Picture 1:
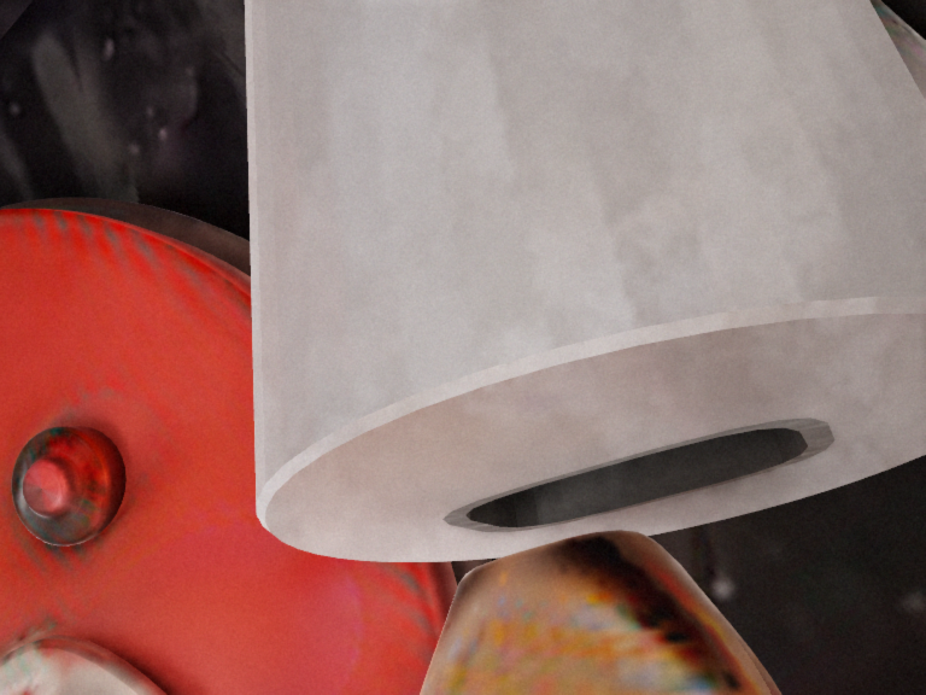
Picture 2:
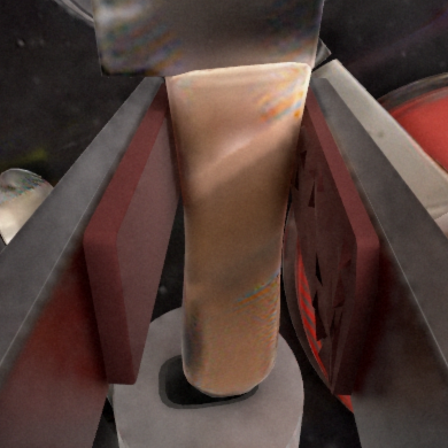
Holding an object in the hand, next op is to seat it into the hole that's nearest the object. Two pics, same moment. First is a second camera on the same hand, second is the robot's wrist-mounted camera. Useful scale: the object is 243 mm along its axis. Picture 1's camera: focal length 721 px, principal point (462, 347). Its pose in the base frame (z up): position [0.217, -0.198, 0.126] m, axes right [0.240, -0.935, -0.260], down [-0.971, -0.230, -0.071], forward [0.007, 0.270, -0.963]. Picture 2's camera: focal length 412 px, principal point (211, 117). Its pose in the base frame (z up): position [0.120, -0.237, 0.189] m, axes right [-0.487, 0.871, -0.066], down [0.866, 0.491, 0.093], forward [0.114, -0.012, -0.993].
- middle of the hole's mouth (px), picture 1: (630, 485)
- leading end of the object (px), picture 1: (566, 563)
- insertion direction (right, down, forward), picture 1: [-0.14, -0.89, 0.42]
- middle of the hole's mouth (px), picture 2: (208, 376)
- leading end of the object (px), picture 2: (227, 374)
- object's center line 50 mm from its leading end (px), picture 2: (229, 288)
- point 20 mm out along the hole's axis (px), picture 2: (207, 333)
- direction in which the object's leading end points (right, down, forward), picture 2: [0.02, 0.79, 0.61]
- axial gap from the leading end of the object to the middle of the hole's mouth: 5.6 mm
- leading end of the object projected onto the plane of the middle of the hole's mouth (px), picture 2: (227, 385)
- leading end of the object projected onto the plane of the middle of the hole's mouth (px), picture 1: (552, 495)
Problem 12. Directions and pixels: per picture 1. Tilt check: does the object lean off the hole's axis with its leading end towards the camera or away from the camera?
away
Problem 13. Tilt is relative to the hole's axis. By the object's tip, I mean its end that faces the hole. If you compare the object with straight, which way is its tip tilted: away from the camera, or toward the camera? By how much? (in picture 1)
Away from the camera, 14 degrees
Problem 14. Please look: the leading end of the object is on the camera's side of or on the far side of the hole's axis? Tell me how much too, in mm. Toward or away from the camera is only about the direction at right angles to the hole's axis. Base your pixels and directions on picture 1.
camera's side, 1.8 mm
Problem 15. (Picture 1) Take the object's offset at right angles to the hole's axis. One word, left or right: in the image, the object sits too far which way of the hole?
left
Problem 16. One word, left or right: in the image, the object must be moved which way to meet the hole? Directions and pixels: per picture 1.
right
